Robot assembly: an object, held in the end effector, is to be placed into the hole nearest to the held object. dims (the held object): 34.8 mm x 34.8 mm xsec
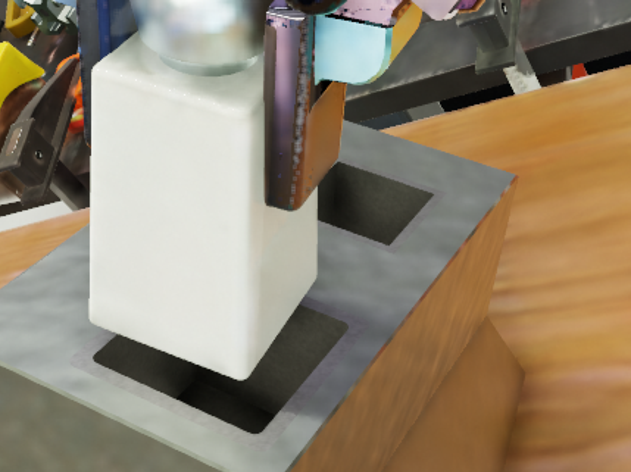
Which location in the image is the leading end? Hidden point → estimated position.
[206, 299]

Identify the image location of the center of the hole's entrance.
[224, 341]

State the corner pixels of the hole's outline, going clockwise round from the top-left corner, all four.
[88, 359], [196, 263], [351, 325], [257, 436]

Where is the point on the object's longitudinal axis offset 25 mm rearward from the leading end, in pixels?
[207, 201]

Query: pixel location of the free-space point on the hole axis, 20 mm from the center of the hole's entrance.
[227, 261]

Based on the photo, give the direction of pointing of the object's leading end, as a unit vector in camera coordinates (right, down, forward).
[-0.05, 0.75, 0.66]

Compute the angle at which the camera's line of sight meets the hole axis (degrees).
50

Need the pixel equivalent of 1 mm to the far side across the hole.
3.2

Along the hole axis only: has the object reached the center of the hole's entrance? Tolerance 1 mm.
no

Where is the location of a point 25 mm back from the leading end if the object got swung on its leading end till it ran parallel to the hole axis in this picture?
[208, 195]

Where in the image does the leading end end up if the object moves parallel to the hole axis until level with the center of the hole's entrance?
[205, 321]

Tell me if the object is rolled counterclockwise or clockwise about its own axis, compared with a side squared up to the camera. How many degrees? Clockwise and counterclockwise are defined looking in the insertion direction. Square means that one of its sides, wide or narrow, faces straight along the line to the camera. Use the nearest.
28° clockwise

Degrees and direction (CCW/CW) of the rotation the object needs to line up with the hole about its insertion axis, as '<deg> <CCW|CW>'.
5 CW

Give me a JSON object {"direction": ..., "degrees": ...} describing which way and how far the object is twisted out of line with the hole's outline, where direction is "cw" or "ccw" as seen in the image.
{"direction": "ccw", "degrees": 5}

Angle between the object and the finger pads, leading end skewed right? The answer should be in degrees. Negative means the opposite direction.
0

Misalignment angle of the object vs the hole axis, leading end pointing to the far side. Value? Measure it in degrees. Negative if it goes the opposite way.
4

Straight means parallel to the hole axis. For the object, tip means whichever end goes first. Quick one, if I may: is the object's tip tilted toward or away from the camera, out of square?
Away

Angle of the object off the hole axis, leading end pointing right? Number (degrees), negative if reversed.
1

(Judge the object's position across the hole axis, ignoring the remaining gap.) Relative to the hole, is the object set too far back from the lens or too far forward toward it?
Too far back from the lens, 6.3 mm.

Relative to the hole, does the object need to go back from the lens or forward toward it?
Forward toward the lens, 6.3 mm.

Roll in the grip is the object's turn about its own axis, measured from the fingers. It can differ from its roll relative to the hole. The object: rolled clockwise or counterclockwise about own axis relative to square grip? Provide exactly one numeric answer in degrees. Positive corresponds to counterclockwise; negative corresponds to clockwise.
-1
